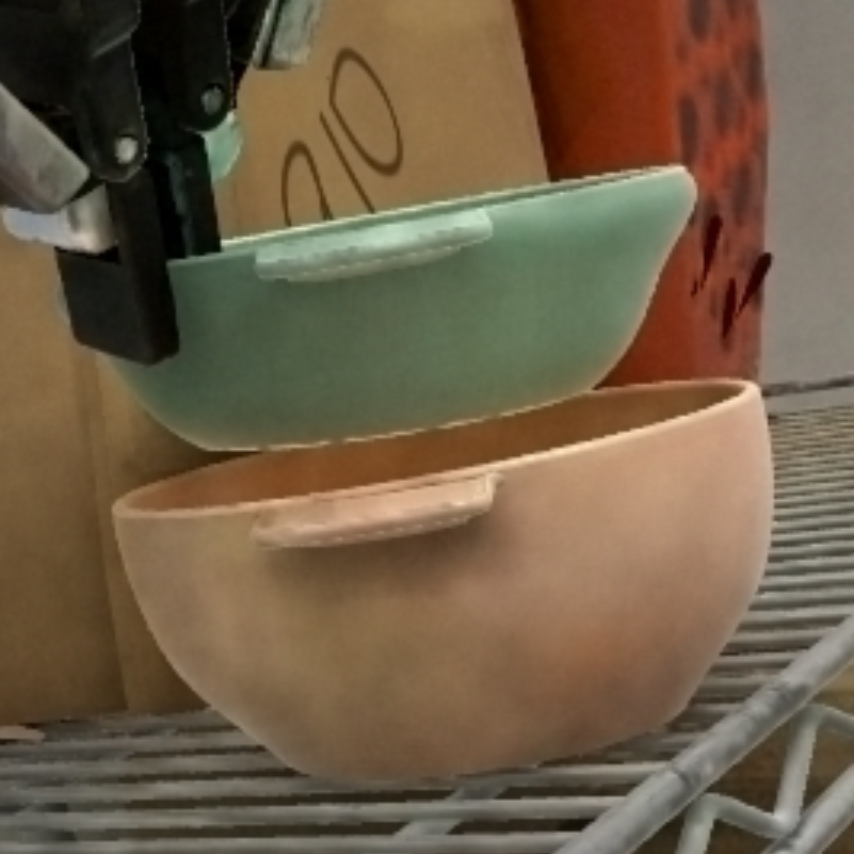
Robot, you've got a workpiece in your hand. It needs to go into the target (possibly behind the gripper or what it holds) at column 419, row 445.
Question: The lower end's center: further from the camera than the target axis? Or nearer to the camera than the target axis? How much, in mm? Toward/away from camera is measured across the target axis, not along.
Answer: Can't tell exactly from this view: somewhere between 4.0 mm nearer and 23.0 mm further. I'd look again from closer, or from another side.
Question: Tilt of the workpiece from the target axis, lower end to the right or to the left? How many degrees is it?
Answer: 2 deg left
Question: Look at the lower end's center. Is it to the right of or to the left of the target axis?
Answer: left
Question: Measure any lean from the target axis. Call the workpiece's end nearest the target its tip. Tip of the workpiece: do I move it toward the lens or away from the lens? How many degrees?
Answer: Toward the lens, 2°
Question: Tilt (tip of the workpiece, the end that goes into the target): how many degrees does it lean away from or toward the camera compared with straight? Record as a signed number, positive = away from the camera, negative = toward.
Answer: 2°
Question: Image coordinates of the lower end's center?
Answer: [392, 414]
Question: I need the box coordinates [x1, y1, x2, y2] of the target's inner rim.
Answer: [122, 383, 745, 509]
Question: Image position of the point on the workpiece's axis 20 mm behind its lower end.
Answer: [375, 313]
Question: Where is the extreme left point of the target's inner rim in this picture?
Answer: [121, 500]
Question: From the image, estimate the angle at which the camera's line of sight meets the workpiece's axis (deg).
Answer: 84
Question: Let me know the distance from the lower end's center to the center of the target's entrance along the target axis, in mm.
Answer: 6.0
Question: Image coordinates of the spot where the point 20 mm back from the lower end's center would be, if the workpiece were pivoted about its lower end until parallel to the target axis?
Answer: [371, 314]
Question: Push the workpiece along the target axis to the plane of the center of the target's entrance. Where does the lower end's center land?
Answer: [398, 443]
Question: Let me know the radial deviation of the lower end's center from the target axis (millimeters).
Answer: 12.0
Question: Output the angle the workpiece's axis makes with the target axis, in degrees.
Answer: 3
